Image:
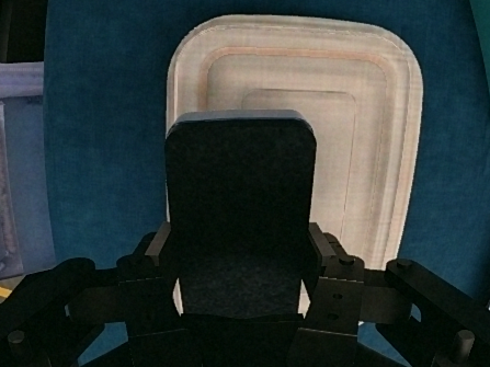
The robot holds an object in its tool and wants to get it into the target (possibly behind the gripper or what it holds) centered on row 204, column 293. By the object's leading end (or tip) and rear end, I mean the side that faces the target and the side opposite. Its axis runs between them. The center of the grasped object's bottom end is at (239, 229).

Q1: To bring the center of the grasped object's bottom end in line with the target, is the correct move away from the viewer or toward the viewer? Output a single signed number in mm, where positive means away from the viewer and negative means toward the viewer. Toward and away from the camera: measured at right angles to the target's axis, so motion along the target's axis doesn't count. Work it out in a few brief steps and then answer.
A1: Leading end at (239, 229), target at (293, 204)
Gap along the axis ≈ 14.3 mm
Pushed straight in, it lands at (239, 216)
Its miss has a component of 1.5 px away from the viewer
Scale that way ≈ 1.83 px/mm
Offset = 1.5 / 1.83 = 0.8 mm
So: -0.8
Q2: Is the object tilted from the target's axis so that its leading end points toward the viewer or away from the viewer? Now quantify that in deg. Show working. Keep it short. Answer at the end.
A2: If it were straight, the object would be seen about 27° from end-on
It's seen about 34° from end-on
Its rear end leans 34 - 27 = 7° away from the viewer, so its leading end points toward the viewer
So: toward, 7°
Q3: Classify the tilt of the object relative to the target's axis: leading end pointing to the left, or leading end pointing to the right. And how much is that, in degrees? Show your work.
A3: Leading end at (239, 229)
20 mm back along its center line: (239, 256)
If it were straight, that would be at (240, 251)
The difference has a component of 1.3 px to the left
At about 2.41 px/mm, that's 1.3 / 2.41 = 0.5 mm
Its rear end leans asin(0.5 / 20) = 1° that way, so its leading end points to the right
So: right, 1°
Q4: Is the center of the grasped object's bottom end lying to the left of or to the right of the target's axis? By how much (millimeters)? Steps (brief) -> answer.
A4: Leading end at (239, 229), target at (293, 204)
Gap along the axis ≈ 14.3 mm
Pushed straight in, it lands at (239, 216)
Its miss has a component of 55.6 px to the left
Scale that way ≈ 2.02 px/mm
Offset = 55.6 / 2.02 = 27.5 mm
So: left, 27.5 mm
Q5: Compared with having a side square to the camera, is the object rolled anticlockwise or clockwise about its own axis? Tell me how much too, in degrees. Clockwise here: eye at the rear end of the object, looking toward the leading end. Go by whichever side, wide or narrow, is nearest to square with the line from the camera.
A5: 0°
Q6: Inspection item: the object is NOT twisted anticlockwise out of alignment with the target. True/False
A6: False
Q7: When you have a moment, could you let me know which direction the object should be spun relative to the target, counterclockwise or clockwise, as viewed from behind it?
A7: Clockwise
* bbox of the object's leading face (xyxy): [171, 108, 306, 312]
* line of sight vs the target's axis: 24°
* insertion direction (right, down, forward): [-0.03, -0.23, 0.97]
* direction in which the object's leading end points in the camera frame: [-0.03, -0.36, 0.93]
